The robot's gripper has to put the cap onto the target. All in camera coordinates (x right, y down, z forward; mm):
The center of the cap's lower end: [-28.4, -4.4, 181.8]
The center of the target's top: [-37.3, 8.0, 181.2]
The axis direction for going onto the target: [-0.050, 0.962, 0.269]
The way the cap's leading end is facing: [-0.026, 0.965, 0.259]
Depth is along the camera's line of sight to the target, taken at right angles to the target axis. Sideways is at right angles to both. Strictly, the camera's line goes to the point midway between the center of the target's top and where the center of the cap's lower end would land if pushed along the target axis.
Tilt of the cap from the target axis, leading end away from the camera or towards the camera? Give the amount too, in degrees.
Towards, 0.8 deg

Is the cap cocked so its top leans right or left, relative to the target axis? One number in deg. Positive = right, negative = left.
-1.2

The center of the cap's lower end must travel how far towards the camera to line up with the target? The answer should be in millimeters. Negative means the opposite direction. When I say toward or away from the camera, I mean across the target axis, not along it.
2.4

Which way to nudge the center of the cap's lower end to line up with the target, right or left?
Left
